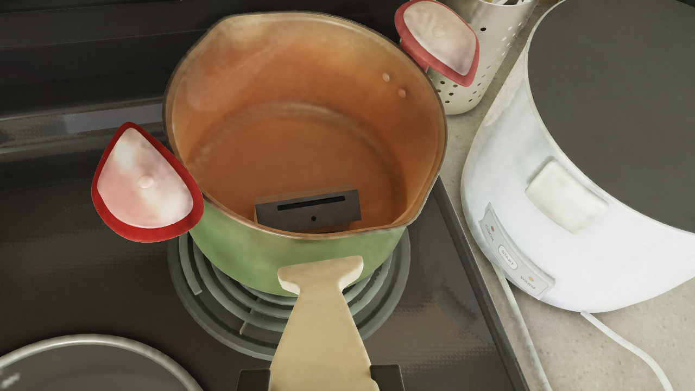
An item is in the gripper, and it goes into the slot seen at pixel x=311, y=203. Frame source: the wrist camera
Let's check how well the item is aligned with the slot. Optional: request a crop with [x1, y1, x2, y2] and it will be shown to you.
[220, 131, 480, 391]
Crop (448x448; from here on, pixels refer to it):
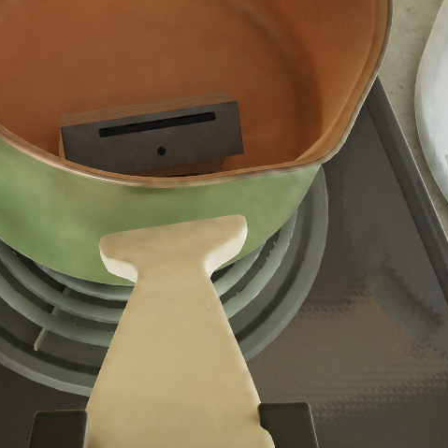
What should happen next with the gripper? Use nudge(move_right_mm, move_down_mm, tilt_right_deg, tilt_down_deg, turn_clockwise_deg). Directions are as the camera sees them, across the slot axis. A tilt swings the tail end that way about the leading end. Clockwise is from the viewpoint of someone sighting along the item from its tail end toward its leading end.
nudge(1.5, -26.5, 6, 9, 0)
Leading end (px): (174, 226)
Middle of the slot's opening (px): (157, 124)
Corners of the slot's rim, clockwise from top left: (98, 128), (215, 111), (216, 120), (99, 137)
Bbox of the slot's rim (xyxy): [98, 111, 216, 137]
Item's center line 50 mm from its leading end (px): (173, 243)
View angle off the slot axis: 11°
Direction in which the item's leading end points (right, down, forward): [-0.04, -0.01, 1.00]
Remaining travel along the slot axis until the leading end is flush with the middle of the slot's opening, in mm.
Hard to tell when looking along the axis: roughly 45 to 94 mm. A side view would settle it.
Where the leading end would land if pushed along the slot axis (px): (155, 178)
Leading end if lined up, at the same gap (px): (177, 161)
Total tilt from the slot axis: 11°
